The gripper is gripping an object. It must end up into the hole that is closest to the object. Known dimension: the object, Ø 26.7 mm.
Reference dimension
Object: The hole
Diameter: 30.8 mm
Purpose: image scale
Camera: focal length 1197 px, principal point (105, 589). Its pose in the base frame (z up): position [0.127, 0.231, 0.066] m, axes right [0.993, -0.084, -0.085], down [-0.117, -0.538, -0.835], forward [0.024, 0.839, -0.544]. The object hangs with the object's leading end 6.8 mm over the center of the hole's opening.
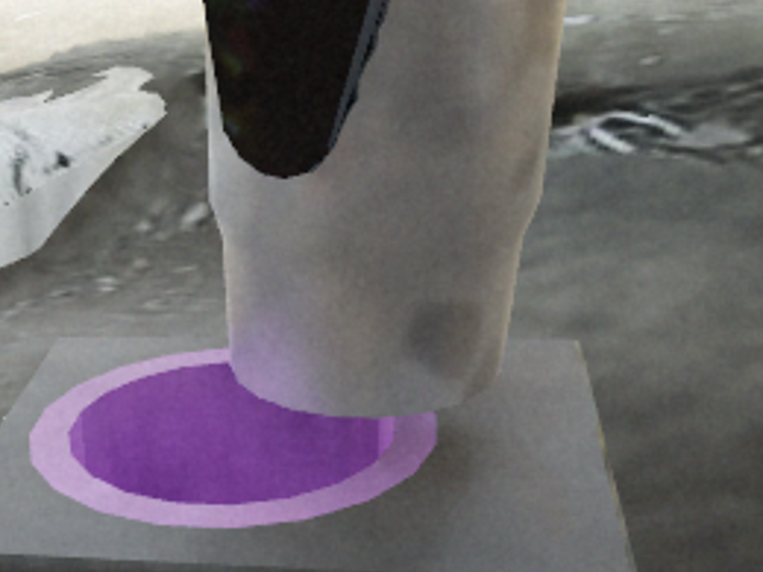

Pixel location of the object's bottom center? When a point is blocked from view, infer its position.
(363, 359)

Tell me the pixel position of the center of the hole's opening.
(229, 425)

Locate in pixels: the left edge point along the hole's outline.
(69, 428)

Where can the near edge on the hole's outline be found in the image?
(220, 505)

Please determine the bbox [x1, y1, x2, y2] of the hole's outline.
[70, 362, 394, 504]

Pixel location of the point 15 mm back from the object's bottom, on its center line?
(371, 192)

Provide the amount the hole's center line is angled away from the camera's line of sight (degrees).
64

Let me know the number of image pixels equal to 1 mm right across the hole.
10.4

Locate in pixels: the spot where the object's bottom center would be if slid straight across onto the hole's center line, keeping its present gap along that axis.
(226, 359)

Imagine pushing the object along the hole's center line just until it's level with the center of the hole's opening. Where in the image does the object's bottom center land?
(360, 427)

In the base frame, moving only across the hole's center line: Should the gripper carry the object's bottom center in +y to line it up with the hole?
yes

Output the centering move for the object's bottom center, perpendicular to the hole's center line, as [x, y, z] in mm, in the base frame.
[-11.9, 3.7, 0.0]

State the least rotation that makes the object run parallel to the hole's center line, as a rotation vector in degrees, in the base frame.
[-1, -1, 0]

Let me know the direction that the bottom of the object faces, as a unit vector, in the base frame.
[-0.01, 0.01, -1.00]

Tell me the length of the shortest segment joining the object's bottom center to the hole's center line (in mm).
12.4
